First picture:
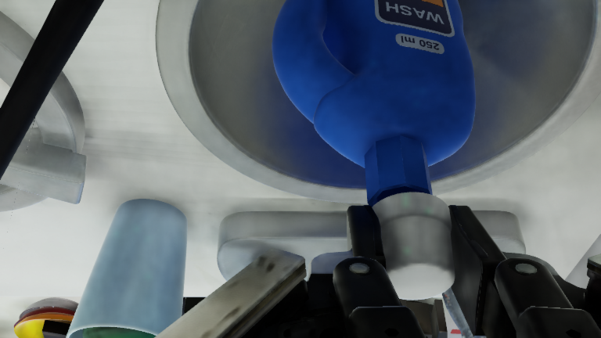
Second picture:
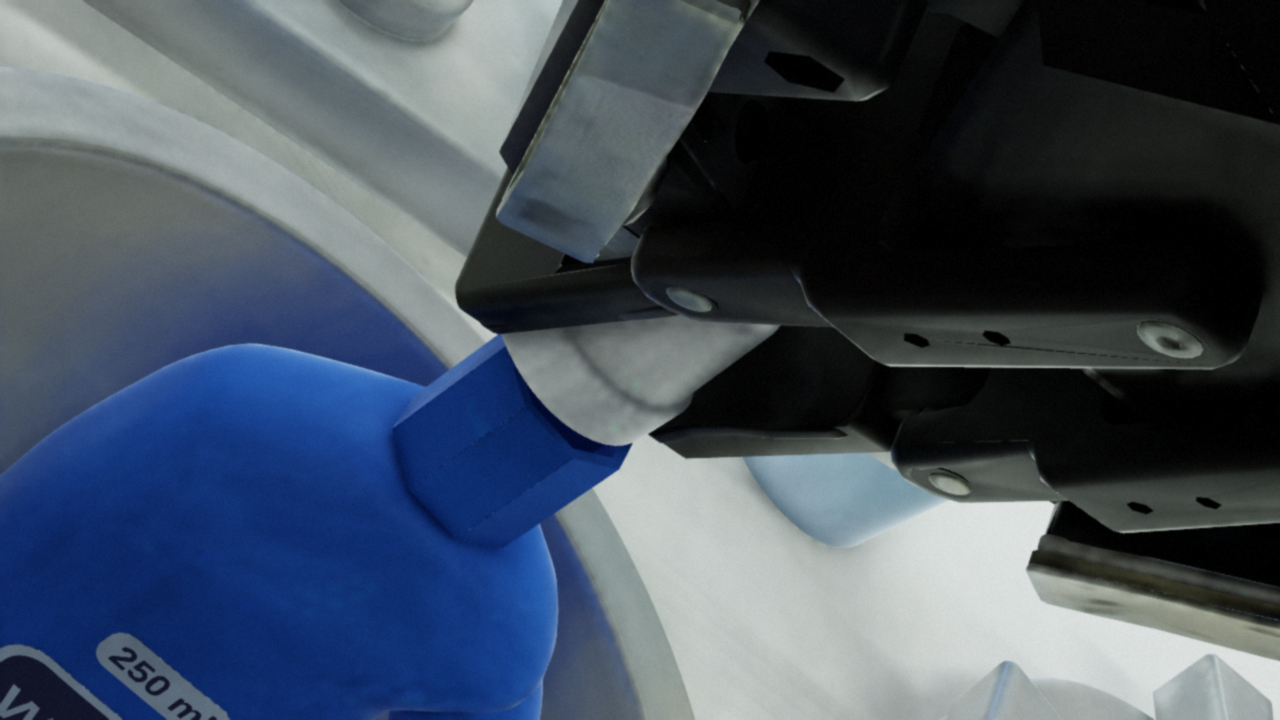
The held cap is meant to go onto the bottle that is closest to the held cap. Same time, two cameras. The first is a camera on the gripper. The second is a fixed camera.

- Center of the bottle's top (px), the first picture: (400, 203)
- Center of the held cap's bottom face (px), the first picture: (408, 217)
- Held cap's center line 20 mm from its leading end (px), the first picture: (415, 274)
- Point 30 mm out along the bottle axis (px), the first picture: (411, 293)
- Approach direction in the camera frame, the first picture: [0.01, -0.78, 0.63]
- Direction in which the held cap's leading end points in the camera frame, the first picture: [0.02, -0.76, 0.65]
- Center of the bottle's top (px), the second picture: (573, 390)
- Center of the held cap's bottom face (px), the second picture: (574, 345)
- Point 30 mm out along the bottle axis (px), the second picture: (771, 251)
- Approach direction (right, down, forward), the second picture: [-0.71, 0.50, 0.50]
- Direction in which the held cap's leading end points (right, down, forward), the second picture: [-0.72, 0.47, 0.52]
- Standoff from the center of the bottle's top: 2.7 mm
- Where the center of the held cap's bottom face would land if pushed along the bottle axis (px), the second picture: (557, 357)
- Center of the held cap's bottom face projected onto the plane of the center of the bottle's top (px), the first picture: (407, 209)
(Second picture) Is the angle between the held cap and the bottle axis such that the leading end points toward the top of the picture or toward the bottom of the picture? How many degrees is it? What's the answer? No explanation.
Up, 2°
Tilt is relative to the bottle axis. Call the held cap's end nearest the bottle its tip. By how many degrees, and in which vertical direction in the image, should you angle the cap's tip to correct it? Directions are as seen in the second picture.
2° down
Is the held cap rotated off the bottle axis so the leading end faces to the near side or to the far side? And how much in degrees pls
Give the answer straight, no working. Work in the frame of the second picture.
Far side, 1°
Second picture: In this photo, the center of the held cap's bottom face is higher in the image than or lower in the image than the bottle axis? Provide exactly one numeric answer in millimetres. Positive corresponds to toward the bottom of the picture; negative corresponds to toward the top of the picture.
-4.1
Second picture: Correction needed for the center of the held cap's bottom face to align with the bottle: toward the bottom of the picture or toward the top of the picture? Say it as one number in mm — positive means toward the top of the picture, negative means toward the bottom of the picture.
-4.1
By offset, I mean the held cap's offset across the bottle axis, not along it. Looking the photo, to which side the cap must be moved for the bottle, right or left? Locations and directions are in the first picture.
Left
